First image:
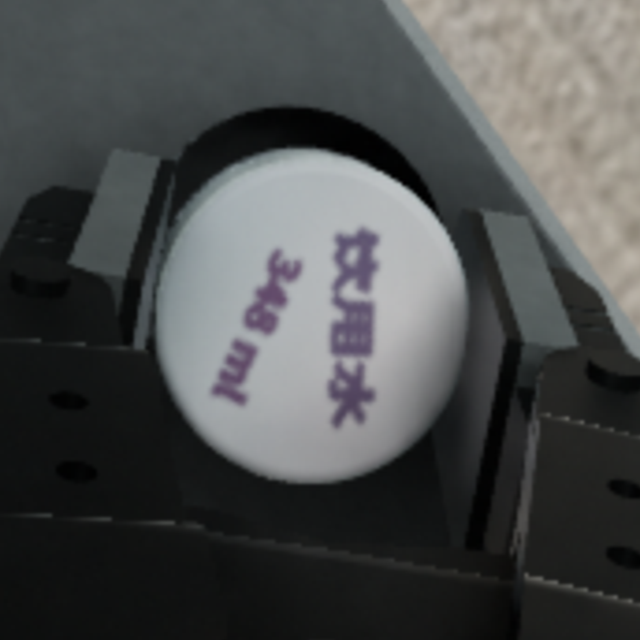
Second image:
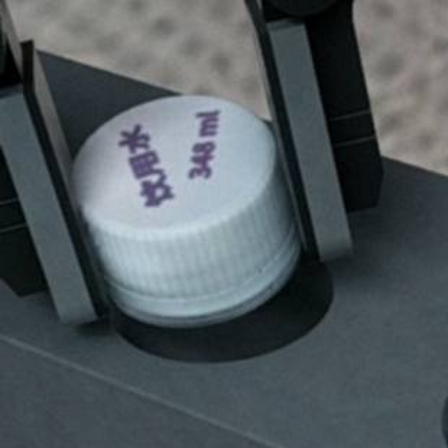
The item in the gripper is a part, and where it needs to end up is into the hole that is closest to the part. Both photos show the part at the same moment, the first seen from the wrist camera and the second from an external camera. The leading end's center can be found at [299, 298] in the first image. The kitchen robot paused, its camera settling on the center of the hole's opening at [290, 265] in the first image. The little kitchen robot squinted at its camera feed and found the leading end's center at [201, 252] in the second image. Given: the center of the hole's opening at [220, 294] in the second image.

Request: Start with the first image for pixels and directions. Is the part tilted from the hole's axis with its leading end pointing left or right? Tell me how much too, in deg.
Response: left, 8 deg

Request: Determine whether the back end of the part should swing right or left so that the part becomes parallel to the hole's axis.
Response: left

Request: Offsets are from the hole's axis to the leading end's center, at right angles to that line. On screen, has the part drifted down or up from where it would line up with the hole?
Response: Down

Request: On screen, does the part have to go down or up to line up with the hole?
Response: Up

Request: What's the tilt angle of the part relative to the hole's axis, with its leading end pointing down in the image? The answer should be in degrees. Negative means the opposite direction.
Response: 8

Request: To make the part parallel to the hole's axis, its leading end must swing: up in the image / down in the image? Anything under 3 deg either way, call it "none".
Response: up

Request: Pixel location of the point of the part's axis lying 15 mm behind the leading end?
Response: [307, 309]

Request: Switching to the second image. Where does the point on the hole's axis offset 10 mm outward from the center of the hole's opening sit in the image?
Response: [214, 240]

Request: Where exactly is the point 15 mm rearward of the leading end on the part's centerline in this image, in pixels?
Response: [180, 179]

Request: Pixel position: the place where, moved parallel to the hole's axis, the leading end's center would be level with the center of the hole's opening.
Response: [205, 290]

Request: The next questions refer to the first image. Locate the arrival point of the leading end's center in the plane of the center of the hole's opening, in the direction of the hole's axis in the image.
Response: [306, 285]

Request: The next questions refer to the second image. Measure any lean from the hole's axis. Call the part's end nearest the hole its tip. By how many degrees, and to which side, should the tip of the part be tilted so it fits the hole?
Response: 6° to the left

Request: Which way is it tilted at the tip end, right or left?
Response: right
